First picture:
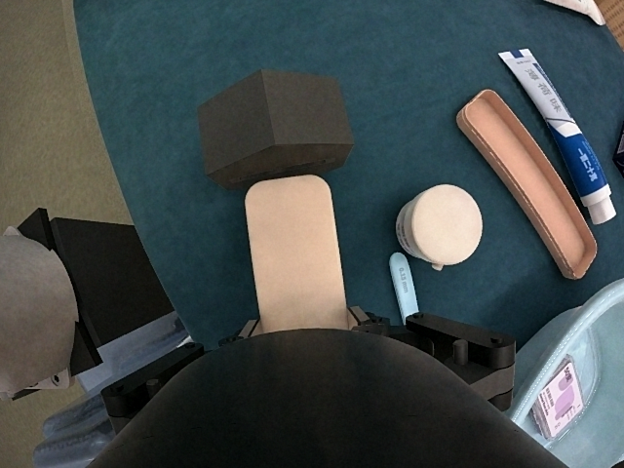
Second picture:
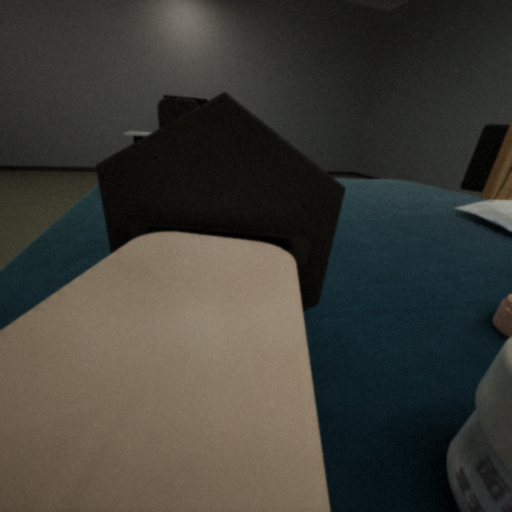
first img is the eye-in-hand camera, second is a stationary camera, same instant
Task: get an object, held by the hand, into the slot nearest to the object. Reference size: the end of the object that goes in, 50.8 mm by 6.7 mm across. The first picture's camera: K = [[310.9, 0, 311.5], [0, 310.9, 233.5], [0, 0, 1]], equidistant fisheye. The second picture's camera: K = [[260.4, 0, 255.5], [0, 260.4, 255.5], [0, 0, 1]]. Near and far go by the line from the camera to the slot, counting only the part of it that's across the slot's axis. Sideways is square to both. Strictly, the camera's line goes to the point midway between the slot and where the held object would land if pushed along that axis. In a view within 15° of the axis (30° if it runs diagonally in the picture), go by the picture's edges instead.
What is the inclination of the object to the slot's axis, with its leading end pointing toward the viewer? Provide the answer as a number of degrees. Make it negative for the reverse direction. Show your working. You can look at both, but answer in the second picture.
Leading end at (219, 244)
50 mm back along its center line: (157, 355)
If it were straight, that would be at (179, 361)
The difference has a component of 0.2 px toward the viewer
At about 4.24 px/mm, that's 0.2 / 4.24 = 0.0 mm
Its rear end leans asin(0.0 / 50) = 0° that way
Final answer: 0
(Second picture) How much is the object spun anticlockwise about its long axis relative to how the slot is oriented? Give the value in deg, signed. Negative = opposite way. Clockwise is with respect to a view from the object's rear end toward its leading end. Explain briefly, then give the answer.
Across its leading end, its midline runs from (166, 237) to (274, 250)
Matched to the slot, that would run from (166, 238) to (274, 250)
So it's rolled about 0°
Final answer: 0
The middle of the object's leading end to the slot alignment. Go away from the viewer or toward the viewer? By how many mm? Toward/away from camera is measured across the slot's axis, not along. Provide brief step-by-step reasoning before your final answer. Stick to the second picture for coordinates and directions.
The second picture: leading end at (219, 244), slot at (220, 243)
The first picture: leading end at (285, 178), slot at (282, 169)
Let g be the gap along the axis, d the offset away from the second picture's camera, and s the offset to the right in the second picture
s ≈ 0.0 mm
In the second picture it looks 0.3 mm out along the axis: 0.42 g + 0.91 d = 0.3
In the first picture it looks 5.1 mm out along the axis: 0.97 g + 0.24 d + 0.06 s = 5.1
Solving: g = 5.8 mm, d = -2.4 mm
Final answer: 2.4 mm away
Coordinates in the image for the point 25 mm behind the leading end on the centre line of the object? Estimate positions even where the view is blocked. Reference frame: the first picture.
(290, 219)
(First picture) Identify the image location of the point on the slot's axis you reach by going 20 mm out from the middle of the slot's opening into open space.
(289, 201)
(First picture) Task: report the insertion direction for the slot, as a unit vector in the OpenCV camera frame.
[-0.21, -0.98, 0.03]
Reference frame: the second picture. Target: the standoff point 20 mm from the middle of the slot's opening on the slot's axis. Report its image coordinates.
(211, 269)
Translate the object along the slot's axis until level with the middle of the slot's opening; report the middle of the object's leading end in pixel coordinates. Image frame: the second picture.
(222, 237)
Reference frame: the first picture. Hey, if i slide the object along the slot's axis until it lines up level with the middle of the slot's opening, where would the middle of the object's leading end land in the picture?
(283, 168)
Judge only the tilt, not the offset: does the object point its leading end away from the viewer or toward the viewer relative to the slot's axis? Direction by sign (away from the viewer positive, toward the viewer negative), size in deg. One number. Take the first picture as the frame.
1
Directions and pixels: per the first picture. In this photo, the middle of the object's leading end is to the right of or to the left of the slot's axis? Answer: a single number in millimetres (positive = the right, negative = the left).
0.6
